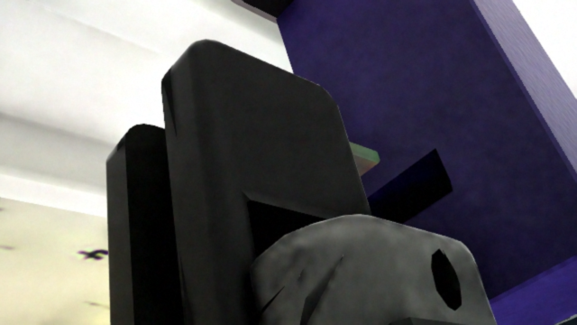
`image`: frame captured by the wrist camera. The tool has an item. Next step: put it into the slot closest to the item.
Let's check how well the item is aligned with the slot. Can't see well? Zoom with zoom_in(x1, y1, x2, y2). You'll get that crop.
zoom_in(300, 90, 500, 290)
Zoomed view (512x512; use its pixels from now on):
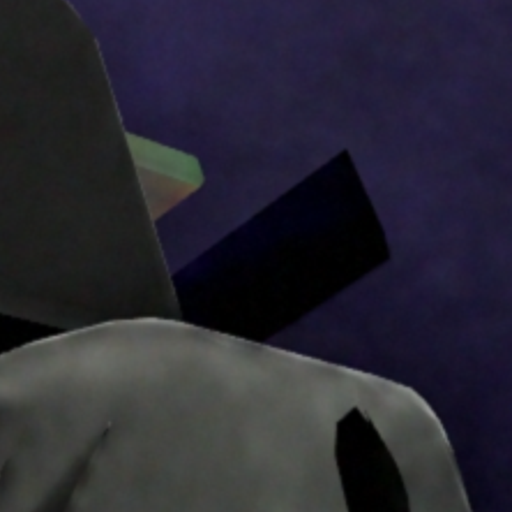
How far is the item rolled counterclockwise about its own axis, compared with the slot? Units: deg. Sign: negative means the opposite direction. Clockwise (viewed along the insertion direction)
-1
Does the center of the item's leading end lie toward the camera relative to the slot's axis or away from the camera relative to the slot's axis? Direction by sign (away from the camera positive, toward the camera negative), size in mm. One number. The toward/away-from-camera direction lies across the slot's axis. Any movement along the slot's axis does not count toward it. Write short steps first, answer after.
Leading end at [140, 217], slot at [267, 271]
Gap along the axis ≈ 5.0 mm
Pushed straight in, it lands at [195, 234]
Its miss has a component of 80.1 px away from the camera
Scale that way ≈ 13.06 px/mm
Offset = 80.1 / 13.06 = 6.1 mm
Answer: 6.1
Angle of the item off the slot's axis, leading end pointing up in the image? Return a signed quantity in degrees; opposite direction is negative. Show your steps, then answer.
Leading end at [140, 217]
10 mm back along its center line: [17, 179]
If it were straight, that would be at [19, 178]
The difference has a component of 0.9 px down in the image
At about 18.35 px/mm, that's 0.9 / 18.35 = 0.0 mm
Its tail end leans asin(0.0 / 10) = 0° that way
Answer: 0
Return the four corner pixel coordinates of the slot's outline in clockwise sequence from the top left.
[156, 286], [346, 148], [394, 254], [192, 389]
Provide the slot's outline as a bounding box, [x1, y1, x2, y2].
[156, 148, 394, 389]
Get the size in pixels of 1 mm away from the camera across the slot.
13.7
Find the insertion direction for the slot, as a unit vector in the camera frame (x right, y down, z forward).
[0.73, 0.22, 0.64]
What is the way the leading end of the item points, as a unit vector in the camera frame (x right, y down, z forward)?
[0.74, 0.22, 0.63]
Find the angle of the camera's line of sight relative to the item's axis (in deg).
44°
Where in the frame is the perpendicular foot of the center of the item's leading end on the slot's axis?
[212, 254]
